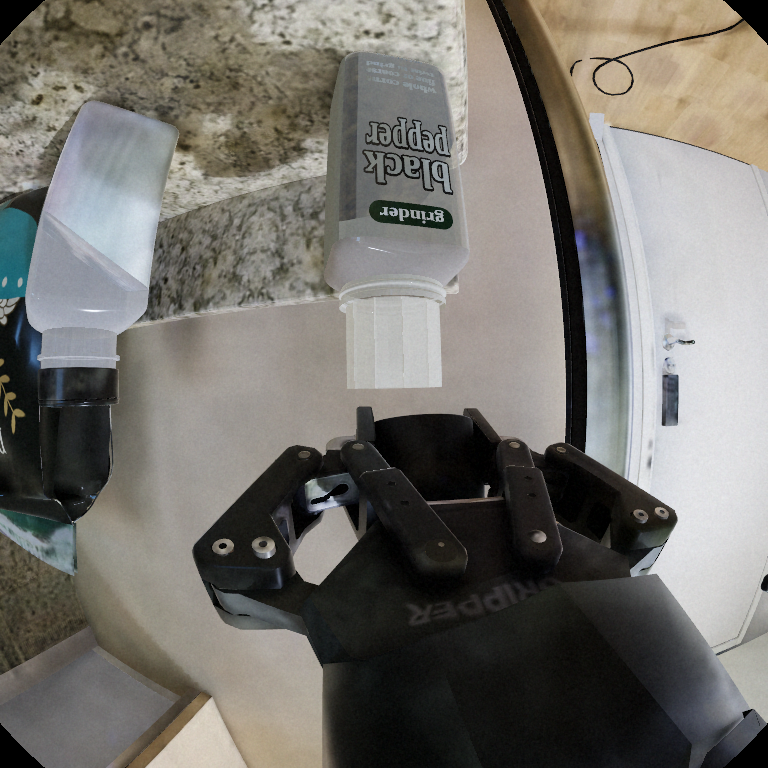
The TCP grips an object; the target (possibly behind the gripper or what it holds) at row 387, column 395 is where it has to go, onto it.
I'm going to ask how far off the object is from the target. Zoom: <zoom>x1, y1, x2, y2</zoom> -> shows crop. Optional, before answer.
<zoom>280, 300, 530, 550</zoom>
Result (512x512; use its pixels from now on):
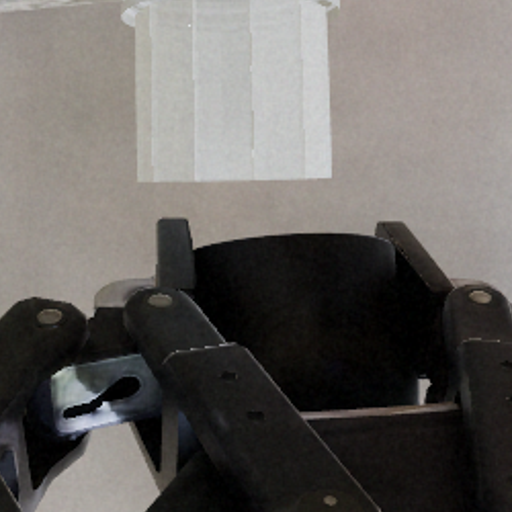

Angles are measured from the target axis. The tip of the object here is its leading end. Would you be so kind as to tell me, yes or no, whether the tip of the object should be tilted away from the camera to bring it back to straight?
No

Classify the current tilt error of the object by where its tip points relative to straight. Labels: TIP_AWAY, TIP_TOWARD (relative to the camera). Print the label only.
TIP_AWAY

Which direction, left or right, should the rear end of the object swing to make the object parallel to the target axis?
Left

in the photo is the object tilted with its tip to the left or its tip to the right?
left

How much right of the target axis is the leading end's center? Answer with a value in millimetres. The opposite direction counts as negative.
10.9

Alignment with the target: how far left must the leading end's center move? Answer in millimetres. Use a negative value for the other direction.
10.9
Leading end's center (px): (287, 252)
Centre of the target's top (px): (236, 179)
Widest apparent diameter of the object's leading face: 213 px
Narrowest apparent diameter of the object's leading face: 35 px
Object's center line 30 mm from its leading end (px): (294, 389)
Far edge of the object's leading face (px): (285, 267)
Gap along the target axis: 16.4 mm
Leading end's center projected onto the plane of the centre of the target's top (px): (286, 178)
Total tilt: 16°
